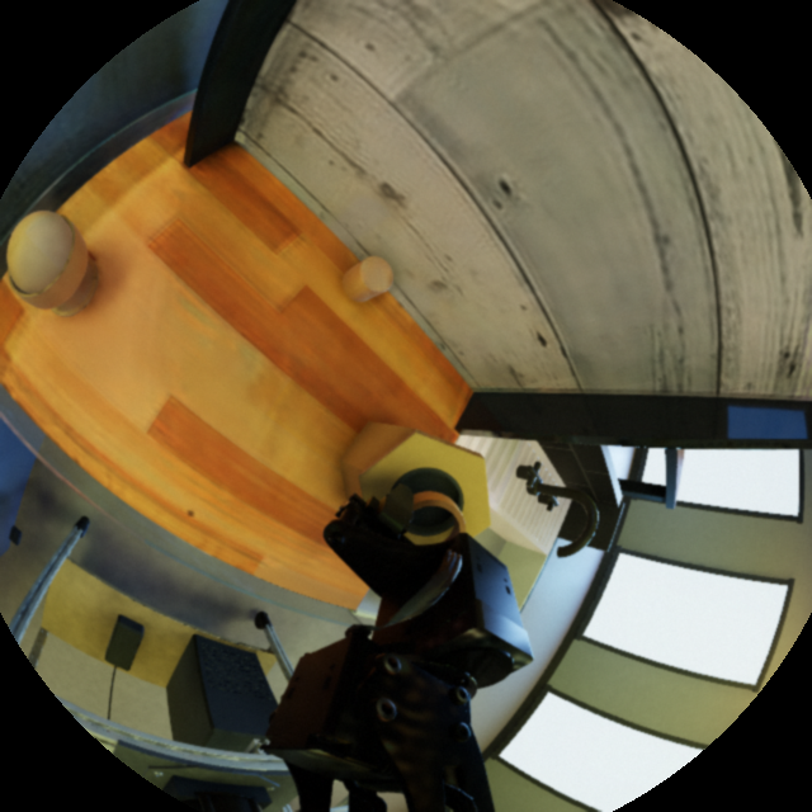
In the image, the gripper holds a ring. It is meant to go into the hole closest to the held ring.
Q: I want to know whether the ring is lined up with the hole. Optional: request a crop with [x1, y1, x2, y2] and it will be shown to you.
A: [350, 450, 520, 620]
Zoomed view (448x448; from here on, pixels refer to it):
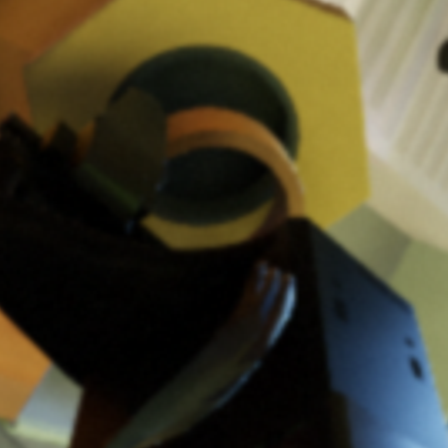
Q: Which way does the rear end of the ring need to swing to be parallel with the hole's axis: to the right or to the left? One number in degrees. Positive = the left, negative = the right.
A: +5
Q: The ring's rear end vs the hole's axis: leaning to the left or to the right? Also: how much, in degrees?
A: Right, 5 degrees
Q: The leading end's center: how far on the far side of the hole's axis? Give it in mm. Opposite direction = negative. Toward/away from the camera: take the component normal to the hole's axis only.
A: +9
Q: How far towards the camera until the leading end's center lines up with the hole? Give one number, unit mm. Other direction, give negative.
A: +9
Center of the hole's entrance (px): [200, 139]
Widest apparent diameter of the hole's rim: 179 px
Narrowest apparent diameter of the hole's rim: 163 px
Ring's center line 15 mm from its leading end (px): [211, 217]
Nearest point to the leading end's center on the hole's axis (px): [200, 155]
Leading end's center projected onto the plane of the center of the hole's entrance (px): [204, 173]
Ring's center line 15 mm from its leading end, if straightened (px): [204, 220]
